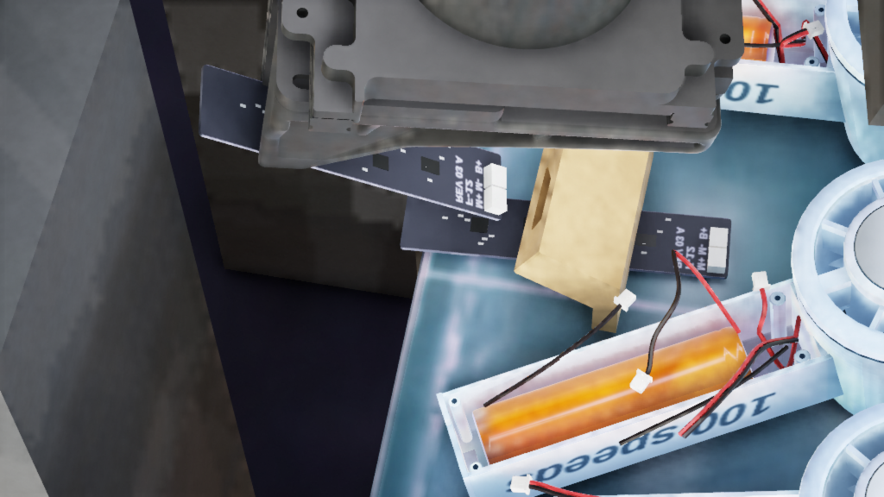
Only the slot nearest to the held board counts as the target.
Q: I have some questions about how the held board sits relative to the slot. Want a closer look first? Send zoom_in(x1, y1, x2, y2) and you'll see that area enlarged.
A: zoom_in(360, 30, 640, 310)
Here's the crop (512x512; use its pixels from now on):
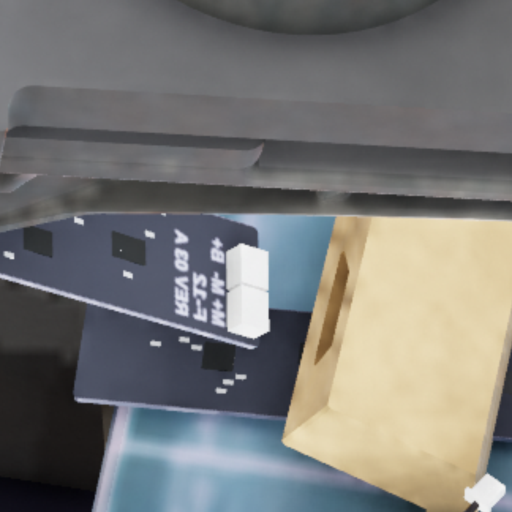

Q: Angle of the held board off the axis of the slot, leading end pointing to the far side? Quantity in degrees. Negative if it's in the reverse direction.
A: +17

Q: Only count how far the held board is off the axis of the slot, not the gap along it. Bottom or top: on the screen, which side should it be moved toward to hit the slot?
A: top

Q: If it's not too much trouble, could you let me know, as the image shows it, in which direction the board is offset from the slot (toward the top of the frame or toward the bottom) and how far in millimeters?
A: Toward the bottom of the frame, 2.0 mm

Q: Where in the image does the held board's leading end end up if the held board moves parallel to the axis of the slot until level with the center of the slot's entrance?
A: (329, 315)

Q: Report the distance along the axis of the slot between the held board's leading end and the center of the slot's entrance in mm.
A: 11.3 mm

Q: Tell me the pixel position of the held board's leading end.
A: (264, 284)

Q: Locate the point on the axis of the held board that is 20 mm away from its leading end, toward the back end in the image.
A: (155, 252)

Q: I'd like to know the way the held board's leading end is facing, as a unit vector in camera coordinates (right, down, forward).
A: [0.81, 0.22, 0.54]

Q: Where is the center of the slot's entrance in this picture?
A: (335, 303)
